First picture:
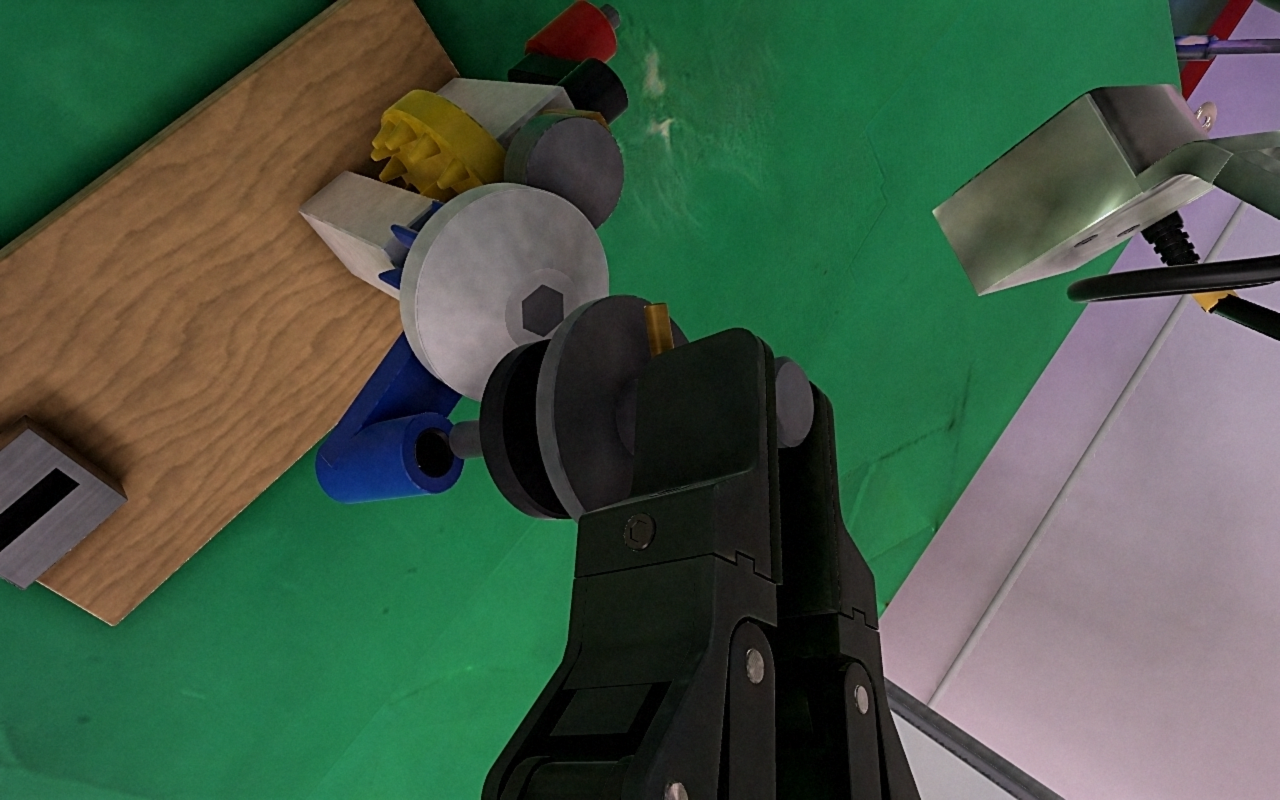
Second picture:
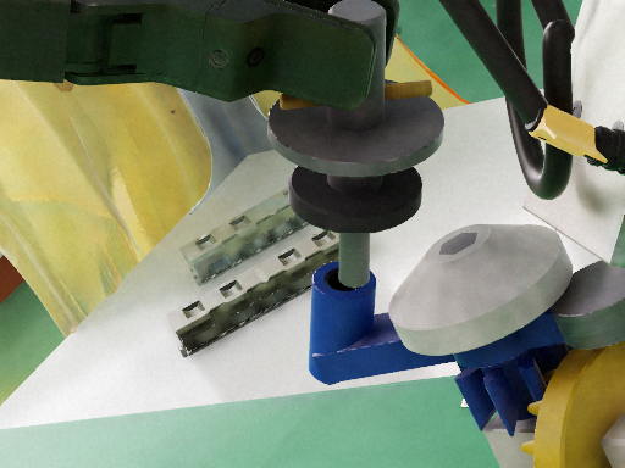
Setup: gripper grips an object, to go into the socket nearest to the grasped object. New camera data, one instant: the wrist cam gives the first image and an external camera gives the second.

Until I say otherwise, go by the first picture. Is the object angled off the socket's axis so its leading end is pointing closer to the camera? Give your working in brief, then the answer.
If it were straight, the object would be seen about 41° from end-on
It's seen about 39° from end-on
Its rear end leans 41 - 39 = 2° closer to the camera, so its leading end points farther from the camera
=> No
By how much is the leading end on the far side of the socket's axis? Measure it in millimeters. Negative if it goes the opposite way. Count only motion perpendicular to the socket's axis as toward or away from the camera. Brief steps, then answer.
The first picture: leading end at (461, 440), socket at (434, 452)
The second picture: leading end at (354, 281), socket at (344, 279)
Let g be the gap along the axis, d the offset away from the first picture's camera, and s the offset downward in the first picture
s ≈ -1.7 mm
In the first picture it looks 5.9 mm out along the axis: 0.64 g + 0.77 d + 0.01 s = 5.9
In the second picture it looks -0.2 mm out along the axis: 0.81 g - 0.58 d - 0.1 s = -0.2
Solving: g = 3.2 mm, d = 5.1 mm
=> 5.1
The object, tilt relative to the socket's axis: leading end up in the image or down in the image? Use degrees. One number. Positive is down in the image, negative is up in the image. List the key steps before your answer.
Leading end at (461, 440)
50 mm back along its center line: (646, 418)
If it were straight, that would be at (652, 414)
The difference has a component of 2.9 px down in the image
At about 5.73 px/mm, that's 2.9 / 5.73 = 0.5 mm
Its rear end leans asin(0.5 / 50) = 1° that way, so its leading end points up in the image
=> -1
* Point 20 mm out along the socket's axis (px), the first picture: (501, 443)
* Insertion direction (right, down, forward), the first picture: [-0.79, 0.12, 0.60]
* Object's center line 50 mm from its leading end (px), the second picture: (355, 114)
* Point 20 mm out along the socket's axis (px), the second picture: (346, 217)
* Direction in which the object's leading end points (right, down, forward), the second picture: [0.00, 0.84, 0.54]
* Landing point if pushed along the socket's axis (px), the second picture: (353, 290)
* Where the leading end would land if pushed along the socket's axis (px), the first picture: (451, 441)
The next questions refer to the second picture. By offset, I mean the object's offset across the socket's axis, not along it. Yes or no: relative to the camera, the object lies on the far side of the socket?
No
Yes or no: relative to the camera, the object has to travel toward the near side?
No
